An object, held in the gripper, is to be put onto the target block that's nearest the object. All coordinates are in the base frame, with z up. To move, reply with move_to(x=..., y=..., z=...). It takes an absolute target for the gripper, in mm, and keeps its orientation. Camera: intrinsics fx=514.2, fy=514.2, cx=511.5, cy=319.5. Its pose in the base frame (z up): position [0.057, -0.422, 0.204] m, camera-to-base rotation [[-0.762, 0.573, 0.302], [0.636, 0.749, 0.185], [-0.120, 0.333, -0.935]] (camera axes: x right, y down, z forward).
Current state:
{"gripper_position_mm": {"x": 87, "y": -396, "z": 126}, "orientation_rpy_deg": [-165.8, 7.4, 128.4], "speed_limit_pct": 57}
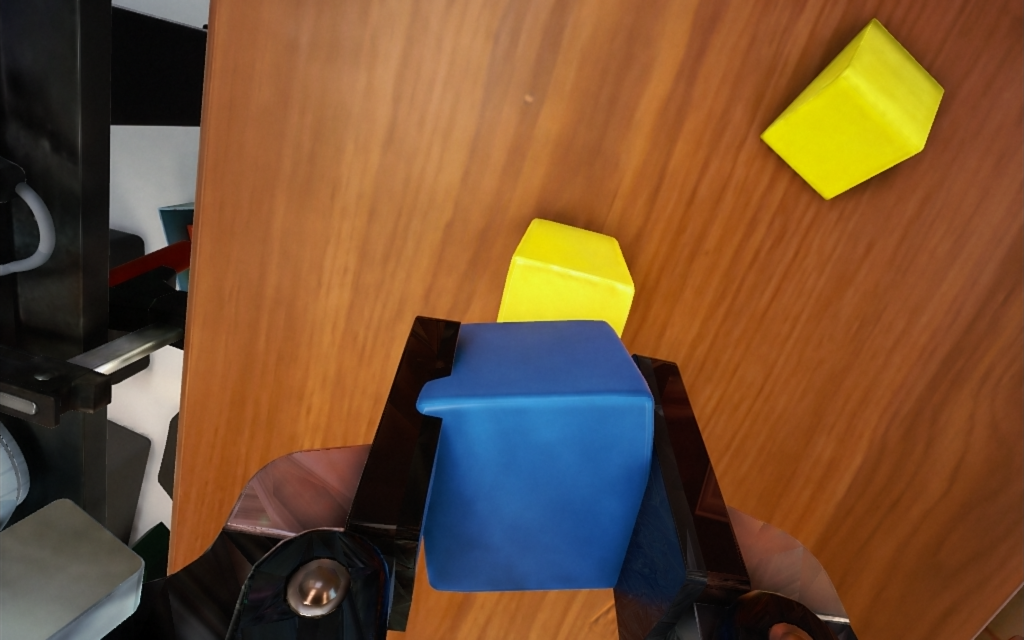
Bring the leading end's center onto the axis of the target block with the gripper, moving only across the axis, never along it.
move_to(x=81, y=-395, z=126)
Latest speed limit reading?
57%
